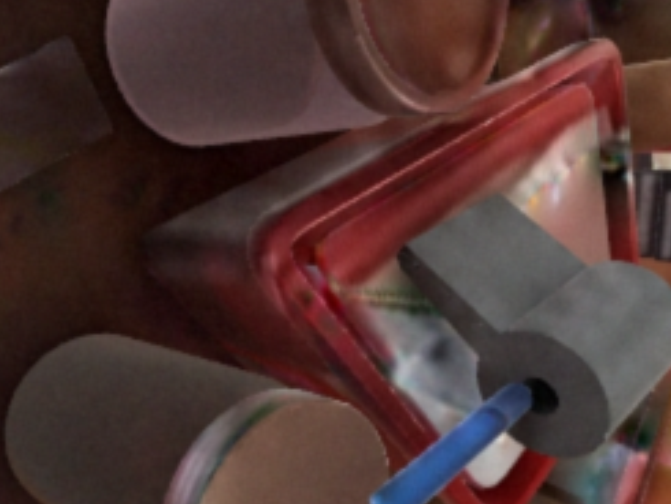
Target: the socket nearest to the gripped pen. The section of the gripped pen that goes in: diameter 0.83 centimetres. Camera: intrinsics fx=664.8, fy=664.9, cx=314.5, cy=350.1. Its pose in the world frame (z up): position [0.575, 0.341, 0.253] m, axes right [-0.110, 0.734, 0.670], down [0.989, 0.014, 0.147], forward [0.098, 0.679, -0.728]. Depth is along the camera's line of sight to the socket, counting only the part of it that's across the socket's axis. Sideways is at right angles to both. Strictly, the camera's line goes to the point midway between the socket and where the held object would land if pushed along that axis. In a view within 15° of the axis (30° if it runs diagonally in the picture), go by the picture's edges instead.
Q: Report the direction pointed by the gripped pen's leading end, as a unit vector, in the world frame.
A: [-0.46, 0.89, 0.02]

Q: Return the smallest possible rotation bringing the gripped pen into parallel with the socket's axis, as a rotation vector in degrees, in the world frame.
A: [-1, -1, 0]

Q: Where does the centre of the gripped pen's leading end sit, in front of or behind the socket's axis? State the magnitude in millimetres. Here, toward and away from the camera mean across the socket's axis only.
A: behind, 2 mm

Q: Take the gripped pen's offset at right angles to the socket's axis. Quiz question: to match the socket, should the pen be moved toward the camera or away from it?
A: Toward it

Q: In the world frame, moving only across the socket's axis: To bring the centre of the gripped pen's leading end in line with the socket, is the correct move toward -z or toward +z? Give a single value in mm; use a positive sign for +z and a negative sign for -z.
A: 4

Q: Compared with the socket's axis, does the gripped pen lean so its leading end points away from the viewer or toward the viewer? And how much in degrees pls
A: toward, 1 degree
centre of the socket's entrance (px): (538, 396)
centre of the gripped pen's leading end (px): (522, 392)
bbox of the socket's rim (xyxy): [519, 377, 558, 415]
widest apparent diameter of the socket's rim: 45 px
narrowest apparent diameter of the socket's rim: 32 px
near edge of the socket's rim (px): (550, 385)
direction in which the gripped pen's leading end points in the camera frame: [0.72, -0.44, 0.54]

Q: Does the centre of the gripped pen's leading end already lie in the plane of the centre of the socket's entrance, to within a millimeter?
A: yes
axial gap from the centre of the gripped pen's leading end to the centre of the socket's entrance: 0 mm
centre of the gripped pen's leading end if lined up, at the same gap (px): (537, 397)
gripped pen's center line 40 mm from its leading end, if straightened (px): (427, 478)
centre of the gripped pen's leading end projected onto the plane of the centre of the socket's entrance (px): (523, 391)
